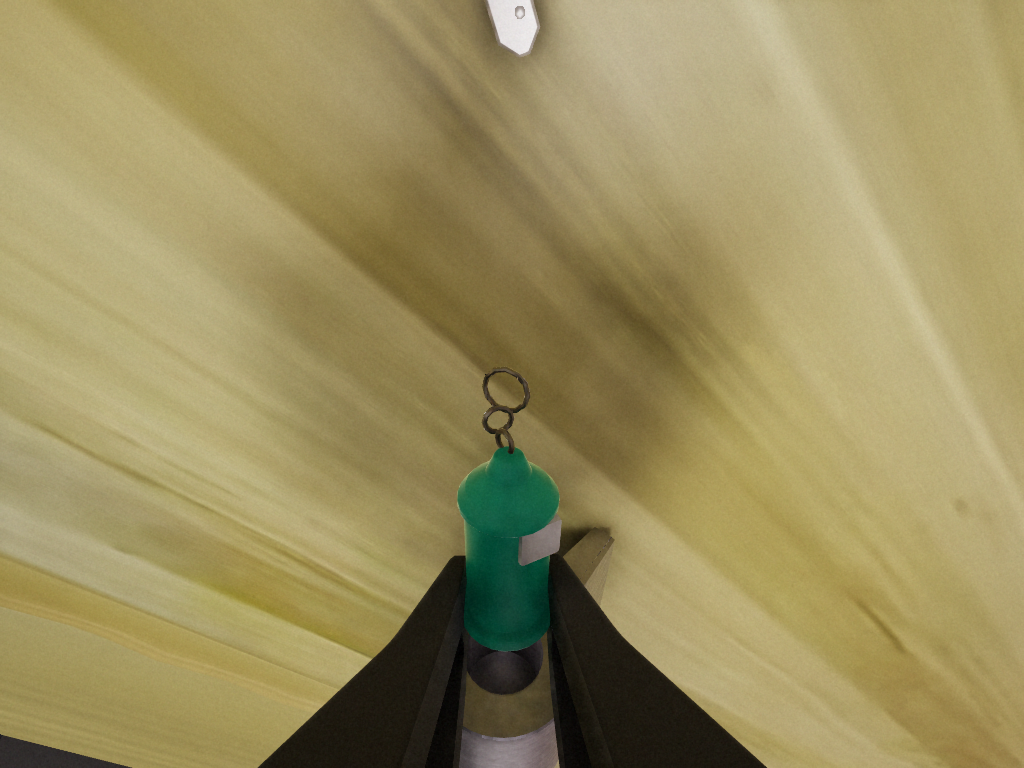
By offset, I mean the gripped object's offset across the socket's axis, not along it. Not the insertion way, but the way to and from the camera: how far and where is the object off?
9 mm too close to the camera
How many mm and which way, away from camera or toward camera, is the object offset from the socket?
9 mm toward the camera.
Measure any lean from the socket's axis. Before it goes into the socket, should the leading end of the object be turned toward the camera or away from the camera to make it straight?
away
